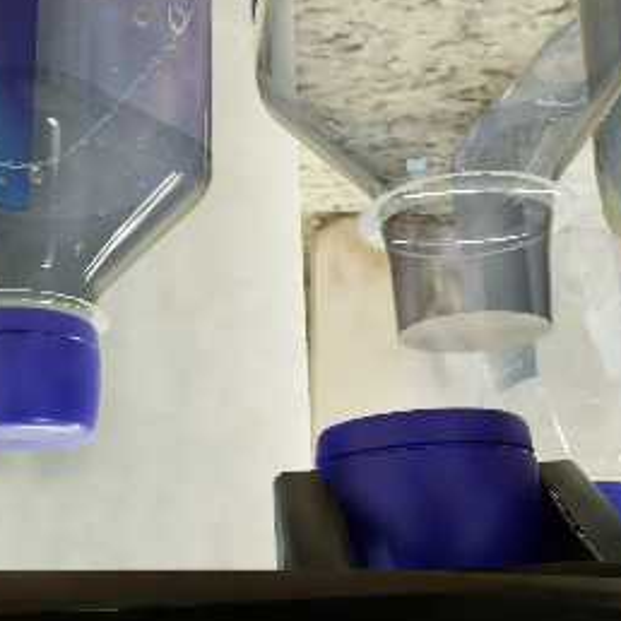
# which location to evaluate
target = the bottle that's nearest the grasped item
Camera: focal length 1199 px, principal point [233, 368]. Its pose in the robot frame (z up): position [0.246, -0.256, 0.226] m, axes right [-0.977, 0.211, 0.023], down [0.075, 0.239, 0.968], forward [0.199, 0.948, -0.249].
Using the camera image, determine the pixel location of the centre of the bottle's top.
[474, 334]
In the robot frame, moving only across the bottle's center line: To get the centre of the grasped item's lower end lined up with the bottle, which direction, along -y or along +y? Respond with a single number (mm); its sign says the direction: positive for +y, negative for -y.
12.7
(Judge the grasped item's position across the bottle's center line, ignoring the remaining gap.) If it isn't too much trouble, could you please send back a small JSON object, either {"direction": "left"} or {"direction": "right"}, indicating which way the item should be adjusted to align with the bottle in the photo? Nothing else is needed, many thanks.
{"direction": "right"}
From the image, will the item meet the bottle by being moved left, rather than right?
No
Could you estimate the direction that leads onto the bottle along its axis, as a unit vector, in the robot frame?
[0.00, 0.00, -1.00]
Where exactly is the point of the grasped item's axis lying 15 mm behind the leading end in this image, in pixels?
[430, 537]
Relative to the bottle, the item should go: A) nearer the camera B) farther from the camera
B
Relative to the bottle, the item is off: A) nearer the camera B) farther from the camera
A
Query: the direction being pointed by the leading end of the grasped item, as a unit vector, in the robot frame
[0.02, -0.01, -1.00]
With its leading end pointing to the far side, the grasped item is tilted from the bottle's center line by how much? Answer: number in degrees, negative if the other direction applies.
-1
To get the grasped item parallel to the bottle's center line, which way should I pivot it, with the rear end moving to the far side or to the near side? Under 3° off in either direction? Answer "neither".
neither
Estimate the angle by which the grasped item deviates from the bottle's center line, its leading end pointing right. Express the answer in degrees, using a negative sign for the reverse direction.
-1
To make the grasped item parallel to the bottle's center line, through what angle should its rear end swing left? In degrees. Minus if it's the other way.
1
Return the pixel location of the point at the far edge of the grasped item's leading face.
[424, 446]
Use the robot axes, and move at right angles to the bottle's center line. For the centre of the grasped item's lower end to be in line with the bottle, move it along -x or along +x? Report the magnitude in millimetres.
-x, 8.2 mm
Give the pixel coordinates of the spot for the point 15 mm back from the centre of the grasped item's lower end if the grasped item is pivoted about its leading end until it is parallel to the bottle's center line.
[427, 537]
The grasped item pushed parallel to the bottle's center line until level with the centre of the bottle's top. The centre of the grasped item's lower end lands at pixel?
[413, 315]
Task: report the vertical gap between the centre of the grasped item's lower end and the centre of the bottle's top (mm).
16.5 mm
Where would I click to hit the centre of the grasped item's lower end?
[420, 428]
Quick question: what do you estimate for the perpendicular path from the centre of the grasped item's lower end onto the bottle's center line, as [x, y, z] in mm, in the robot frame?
[-8.2, 12.7, 0.0]
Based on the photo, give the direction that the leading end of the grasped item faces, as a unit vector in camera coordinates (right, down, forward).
[-0.05, -0.97, 0.24]
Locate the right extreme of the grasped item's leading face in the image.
[528, 420]
